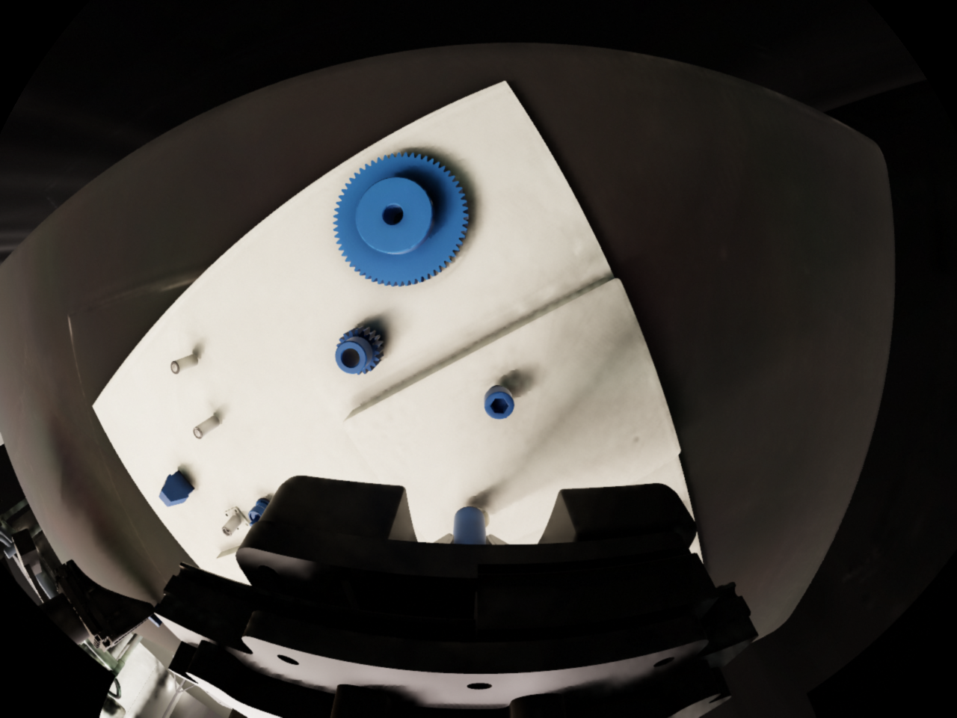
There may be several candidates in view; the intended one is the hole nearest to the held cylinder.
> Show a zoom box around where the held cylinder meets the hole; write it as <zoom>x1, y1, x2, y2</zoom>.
<zoom>410, 460, 520, 570</zoom>
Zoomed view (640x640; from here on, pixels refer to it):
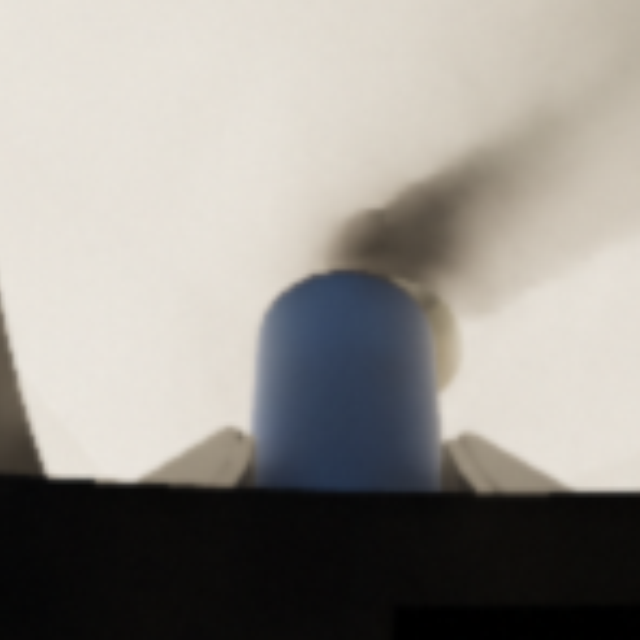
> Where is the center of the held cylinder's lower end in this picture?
(345, 344)
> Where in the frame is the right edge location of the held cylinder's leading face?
(434, 343)
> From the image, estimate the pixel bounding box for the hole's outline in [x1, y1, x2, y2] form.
[280, 277, 463, 416]
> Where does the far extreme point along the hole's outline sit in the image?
(372, 417)
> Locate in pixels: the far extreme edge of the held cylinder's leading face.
(346, 418)
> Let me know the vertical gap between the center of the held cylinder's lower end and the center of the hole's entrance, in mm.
7 mm
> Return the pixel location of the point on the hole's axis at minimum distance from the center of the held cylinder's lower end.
(372, 397)
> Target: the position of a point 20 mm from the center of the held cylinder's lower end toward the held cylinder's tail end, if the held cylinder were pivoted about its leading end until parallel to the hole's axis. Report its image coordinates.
(345, 493)
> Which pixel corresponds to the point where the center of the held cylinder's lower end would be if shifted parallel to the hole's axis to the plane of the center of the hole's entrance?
(345, 296)
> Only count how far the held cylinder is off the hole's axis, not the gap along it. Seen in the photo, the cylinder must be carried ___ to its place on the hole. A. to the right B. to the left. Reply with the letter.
A
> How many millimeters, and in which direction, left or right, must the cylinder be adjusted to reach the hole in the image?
2 mm, right
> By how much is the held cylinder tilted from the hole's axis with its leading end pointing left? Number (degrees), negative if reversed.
0
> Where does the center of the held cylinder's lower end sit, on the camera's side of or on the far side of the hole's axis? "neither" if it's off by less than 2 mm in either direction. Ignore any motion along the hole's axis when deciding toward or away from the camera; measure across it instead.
Camera's side
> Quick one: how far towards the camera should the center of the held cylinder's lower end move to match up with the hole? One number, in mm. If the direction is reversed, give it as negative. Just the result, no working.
-6
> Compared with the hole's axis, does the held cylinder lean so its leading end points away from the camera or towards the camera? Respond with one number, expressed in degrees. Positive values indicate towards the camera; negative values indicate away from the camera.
-9
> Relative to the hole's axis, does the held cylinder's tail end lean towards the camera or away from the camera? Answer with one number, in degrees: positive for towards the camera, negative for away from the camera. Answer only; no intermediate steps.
9
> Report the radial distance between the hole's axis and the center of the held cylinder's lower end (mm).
7 mm
